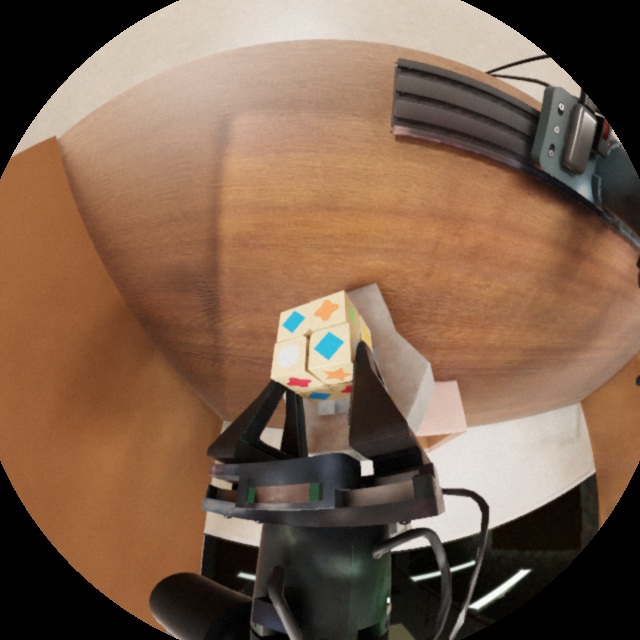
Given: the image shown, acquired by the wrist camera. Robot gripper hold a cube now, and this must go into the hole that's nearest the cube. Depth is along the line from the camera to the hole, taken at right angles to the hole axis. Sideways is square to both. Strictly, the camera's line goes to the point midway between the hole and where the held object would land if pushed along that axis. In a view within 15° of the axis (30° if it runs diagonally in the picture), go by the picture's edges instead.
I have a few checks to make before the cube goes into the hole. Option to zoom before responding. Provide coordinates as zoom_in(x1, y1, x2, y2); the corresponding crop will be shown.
zoom_in(250, 290, 420, 460)
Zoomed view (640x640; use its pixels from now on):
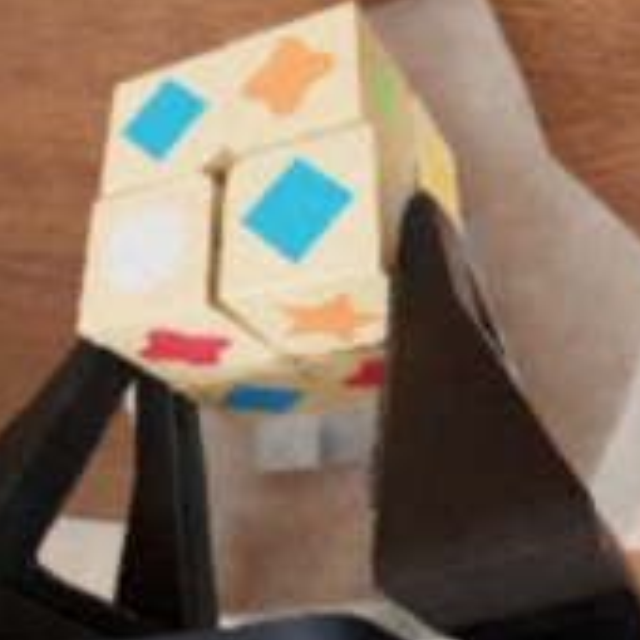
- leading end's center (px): (347, 289)
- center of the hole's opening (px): (369, 343)
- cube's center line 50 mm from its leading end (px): (218, 161)
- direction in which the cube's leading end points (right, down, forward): [0.47, 0.54, 0.70]
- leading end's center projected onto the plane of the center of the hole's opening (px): (384, 332)
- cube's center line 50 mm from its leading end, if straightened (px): (218, 140)

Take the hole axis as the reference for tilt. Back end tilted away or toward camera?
toward

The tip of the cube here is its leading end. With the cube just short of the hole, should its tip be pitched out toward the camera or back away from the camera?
Out toward the camera

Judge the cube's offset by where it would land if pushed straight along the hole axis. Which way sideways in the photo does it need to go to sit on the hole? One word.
left

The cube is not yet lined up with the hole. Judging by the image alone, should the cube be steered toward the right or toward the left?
Toward the left
